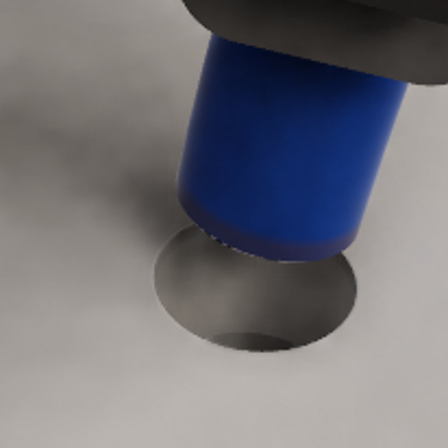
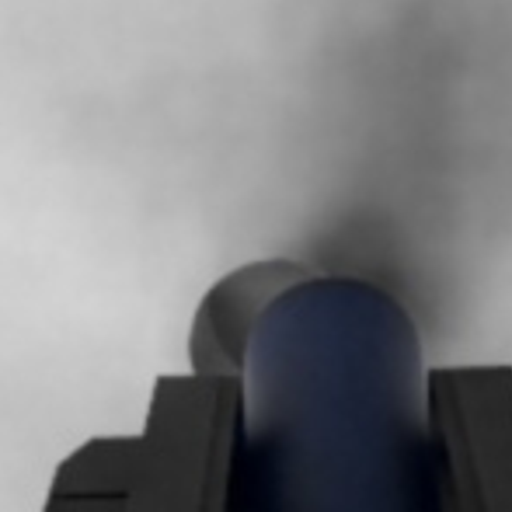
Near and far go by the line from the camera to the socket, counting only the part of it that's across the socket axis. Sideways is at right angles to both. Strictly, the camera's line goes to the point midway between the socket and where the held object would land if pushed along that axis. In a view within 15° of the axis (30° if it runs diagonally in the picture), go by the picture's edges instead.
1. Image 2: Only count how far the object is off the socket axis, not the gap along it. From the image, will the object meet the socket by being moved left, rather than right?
Yes
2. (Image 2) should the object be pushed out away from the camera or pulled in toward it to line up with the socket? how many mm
pushed out away from the camera, 1.6 mm
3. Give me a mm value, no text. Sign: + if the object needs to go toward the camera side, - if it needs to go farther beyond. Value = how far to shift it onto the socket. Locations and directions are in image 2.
-1.6
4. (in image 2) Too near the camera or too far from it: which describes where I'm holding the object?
Too near the camera.
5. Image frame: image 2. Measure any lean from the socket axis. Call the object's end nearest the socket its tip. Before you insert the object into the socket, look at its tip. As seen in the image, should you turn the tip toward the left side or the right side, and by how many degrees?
The right side, 6 degrees
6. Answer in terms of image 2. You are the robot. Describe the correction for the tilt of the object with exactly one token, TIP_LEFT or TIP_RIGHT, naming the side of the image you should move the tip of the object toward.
TIP_RIGHT
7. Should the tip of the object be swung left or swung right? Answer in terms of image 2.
It should be swung right.
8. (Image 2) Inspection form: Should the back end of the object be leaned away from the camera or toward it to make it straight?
The back end should be leaned 7° toward the camera.
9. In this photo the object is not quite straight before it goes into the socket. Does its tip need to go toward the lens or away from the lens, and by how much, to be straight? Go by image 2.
Away from the lens, 7°
